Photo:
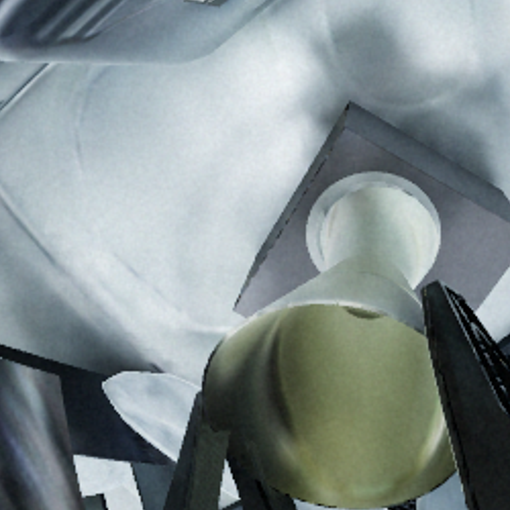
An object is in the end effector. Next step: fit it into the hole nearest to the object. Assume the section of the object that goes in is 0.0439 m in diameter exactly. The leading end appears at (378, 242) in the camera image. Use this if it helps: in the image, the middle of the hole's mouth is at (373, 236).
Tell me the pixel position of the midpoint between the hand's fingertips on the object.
(316, 358)
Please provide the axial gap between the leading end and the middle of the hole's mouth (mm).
23.2 mm
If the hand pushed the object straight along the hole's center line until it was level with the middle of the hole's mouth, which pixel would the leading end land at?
(377, 219)
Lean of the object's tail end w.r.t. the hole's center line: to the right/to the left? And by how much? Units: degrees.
left, 6.3°
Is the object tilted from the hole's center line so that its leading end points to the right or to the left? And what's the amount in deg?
right, 6.3°
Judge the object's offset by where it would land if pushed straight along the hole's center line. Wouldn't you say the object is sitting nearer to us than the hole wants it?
Yes
